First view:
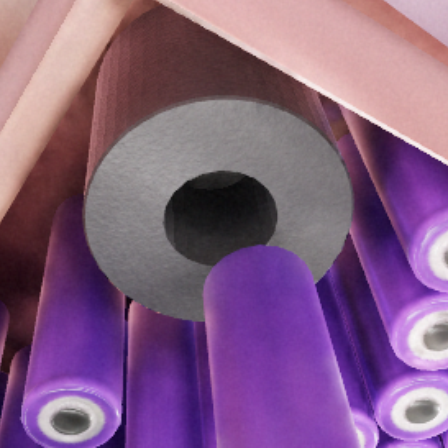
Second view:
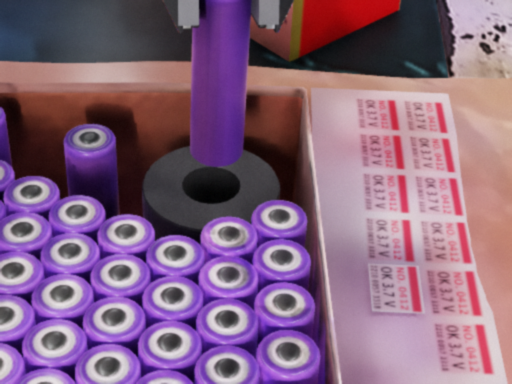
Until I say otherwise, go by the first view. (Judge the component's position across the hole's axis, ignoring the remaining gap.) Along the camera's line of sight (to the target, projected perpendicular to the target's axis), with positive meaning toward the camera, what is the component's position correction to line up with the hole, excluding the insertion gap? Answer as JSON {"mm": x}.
{"mm": 1.8}

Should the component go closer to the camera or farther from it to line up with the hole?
Closer

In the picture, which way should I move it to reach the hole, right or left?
left
